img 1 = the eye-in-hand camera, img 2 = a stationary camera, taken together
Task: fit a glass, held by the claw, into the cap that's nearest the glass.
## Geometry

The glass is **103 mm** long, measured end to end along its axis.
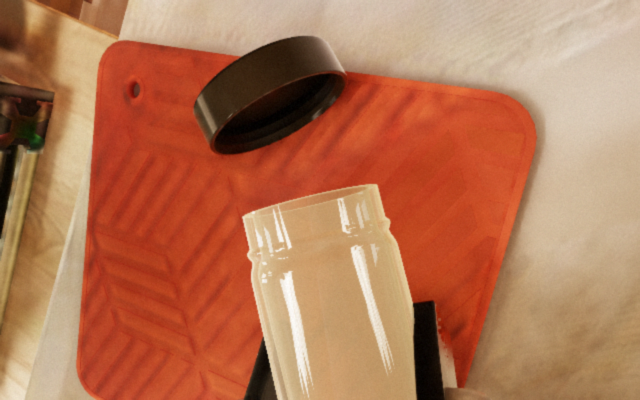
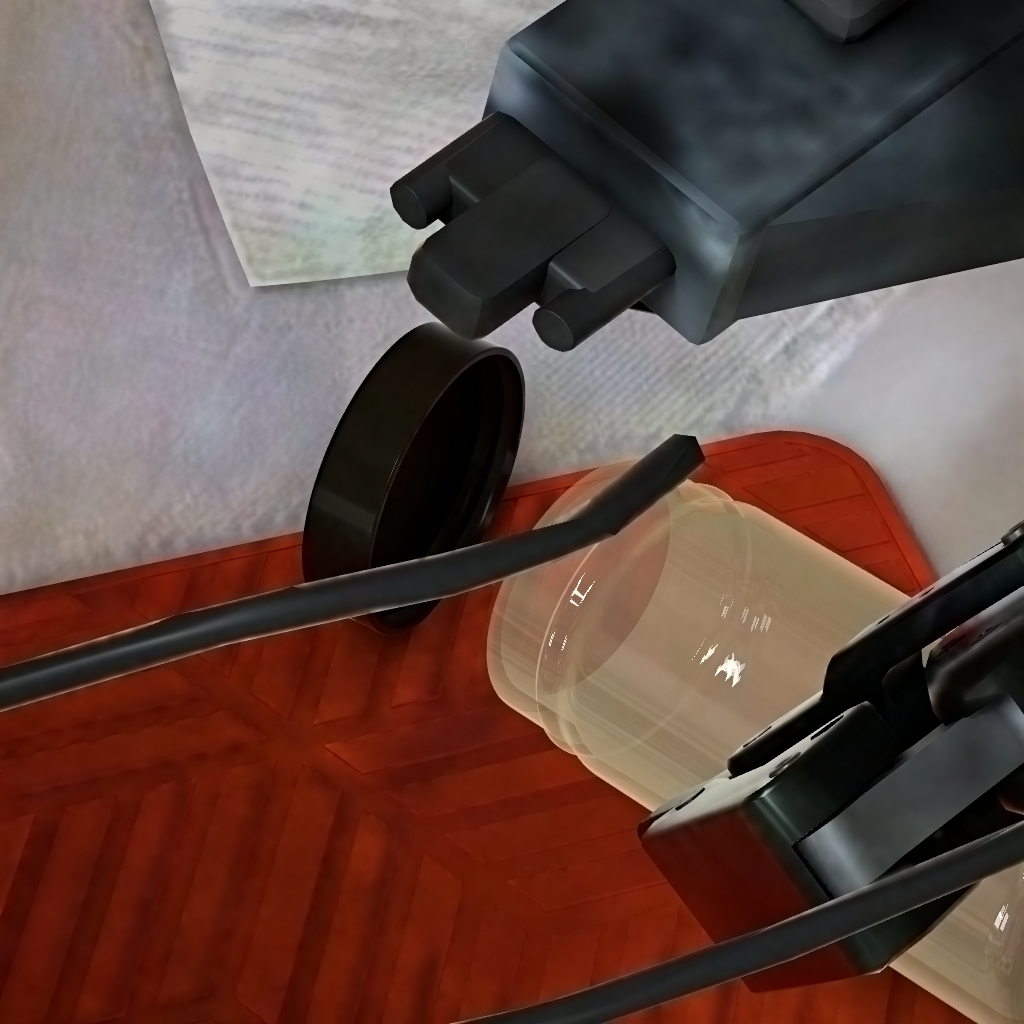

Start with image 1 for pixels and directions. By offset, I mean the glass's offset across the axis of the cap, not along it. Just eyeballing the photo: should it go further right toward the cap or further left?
It should go further right.

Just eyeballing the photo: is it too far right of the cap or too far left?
It's too far left.

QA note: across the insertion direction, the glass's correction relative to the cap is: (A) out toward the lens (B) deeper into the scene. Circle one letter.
A

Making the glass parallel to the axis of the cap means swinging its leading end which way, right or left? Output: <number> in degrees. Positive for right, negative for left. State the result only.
-15

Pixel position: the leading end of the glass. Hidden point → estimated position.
(310, 201)

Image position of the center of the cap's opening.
(281, 117)

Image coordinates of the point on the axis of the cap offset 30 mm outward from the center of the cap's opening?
(324, 198)

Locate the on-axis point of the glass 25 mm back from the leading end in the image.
(328, 276)

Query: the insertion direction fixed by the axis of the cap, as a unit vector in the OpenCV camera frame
[-0.47, -0.88, 0.07]

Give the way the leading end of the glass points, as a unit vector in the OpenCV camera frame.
[-0.23, -0.97, 0.07]

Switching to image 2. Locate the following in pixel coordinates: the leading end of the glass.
(586, 585)

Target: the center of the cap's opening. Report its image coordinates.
(447, 492)

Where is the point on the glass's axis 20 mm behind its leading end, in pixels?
(681, 644)

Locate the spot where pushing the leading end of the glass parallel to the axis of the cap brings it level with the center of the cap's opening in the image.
(430, 516)

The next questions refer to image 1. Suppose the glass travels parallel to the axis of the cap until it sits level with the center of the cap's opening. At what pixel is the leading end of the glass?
(270, 126)
